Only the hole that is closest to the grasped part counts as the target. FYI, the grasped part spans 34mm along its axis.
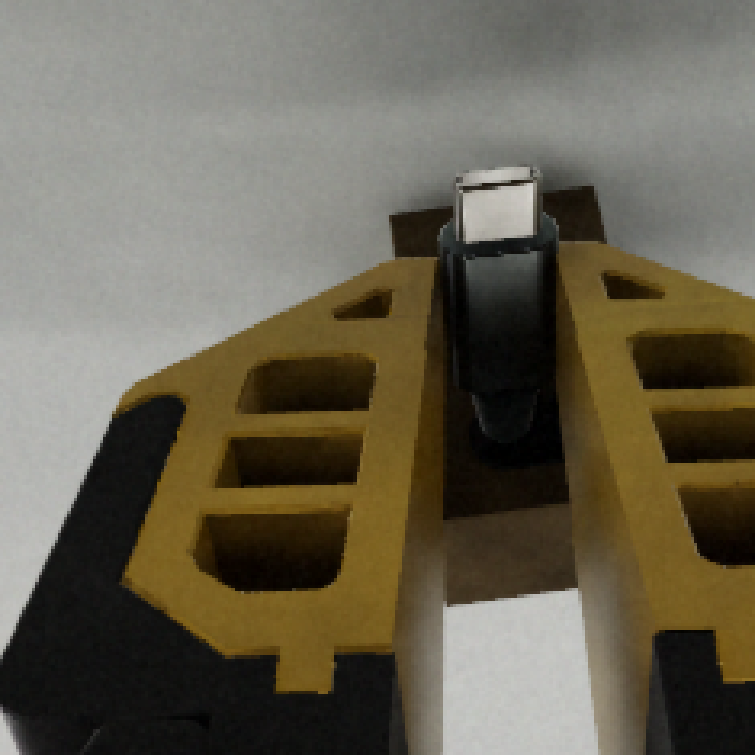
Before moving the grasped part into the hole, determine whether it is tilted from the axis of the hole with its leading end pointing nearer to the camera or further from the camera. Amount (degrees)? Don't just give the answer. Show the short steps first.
Leading end at (506, 426)
30 mm back along its center line: (497, 210)
If it were straight, that would be at (492, 280)
The difference has a component of 76.2 px further from the camera
At about 9.29 px/mm, that's 76.2 / 9.29 = 8.2 mm
Its rear end leans asin(8.2 / 30) = 16° that way, so its leading end points nearer to the camera
=> 16° nearer
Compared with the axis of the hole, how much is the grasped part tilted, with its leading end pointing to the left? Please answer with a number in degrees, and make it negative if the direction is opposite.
2
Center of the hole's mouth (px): (534, 430)
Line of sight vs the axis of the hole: 25°
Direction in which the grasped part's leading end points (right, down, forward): [0.08, 0.80, 0.60]
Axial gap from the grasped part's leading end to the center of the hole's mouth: 2.6 mm
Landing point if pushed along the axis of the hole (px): (507, 437)
